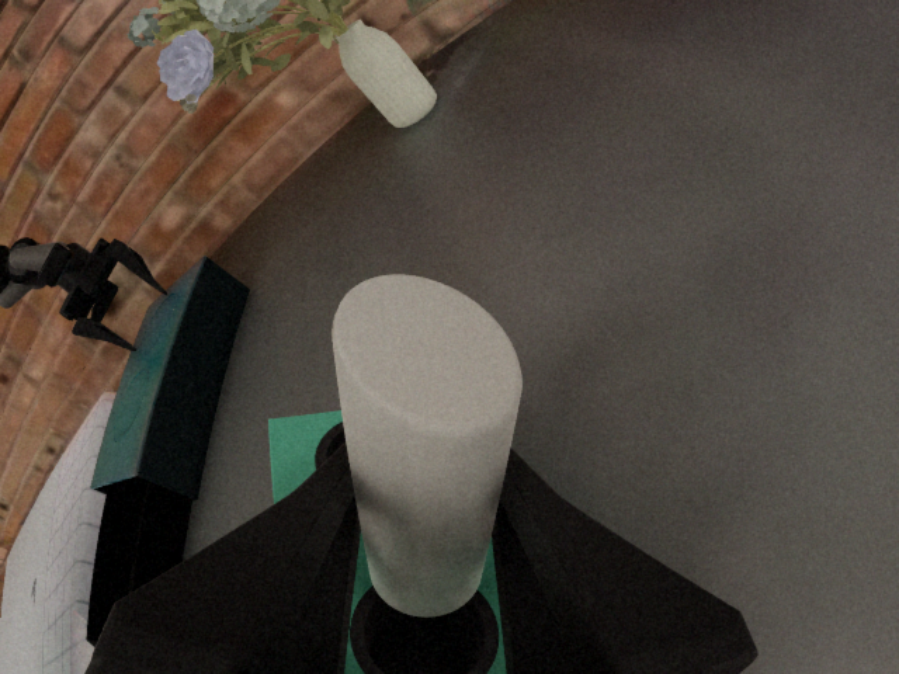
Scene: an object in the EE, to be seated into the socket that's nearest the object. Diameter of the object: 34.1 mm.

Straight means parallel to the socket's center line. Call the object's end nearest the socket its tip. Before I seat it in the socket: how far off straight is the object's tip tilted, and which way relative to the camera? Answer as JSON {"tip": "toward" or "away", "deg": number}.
{"tip": "toward", "deg": 2}
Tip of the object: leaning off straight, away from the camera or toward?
Toward
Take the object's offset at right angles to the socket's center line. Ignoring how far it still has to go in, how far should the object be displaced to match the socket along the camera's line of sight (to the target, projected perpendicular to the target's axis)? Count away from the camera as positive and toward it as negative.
-19.8 mm
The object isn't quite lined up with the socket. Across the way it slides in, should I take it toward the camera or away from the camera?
toward
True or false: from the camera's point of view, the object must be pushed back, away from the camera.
False
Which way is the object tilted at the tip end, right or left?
Right
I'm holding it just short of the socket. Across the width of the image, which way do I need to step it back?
To the right.
